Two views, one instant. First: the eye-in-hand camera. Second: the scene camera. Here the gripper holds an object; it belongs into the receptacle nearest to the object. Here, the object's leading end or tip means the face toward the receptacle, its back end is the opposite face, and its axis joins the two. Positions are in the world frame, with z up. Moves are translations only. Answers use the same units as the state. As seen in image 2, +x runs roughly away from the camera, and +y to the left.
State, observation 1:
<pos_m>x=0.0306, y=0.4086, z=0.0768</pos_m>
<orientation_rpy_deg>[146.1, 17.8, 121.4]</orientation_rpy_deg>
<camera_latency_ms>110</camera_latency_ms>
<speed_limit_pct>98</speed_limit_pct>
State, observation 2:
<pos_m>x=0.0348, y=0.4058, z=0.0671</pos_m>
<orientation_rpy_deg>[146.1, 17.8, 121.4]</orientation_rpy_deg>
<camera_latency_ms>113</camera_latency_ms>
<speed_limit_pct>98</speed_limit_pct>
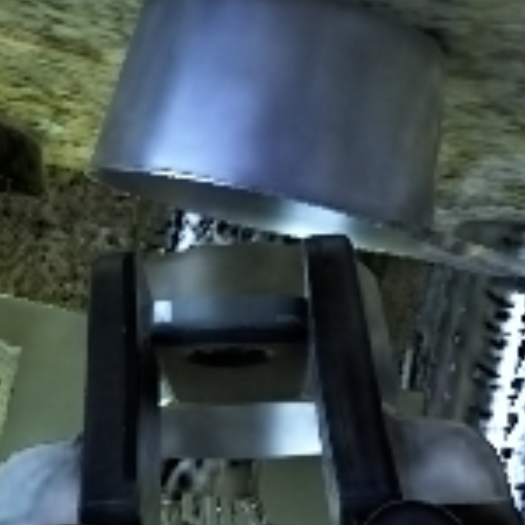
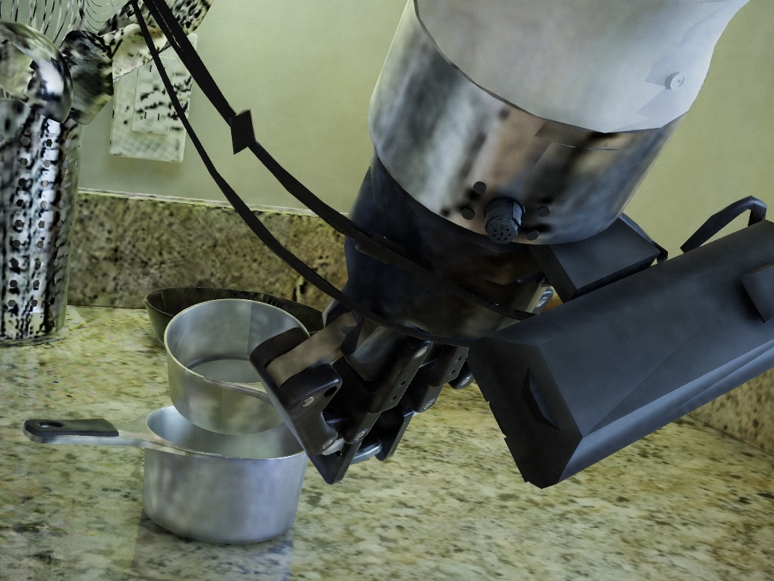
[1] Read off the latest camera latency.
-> 113 ms
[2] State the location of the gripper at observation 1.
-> x=0.0306, y=0.4086, z=0.0768
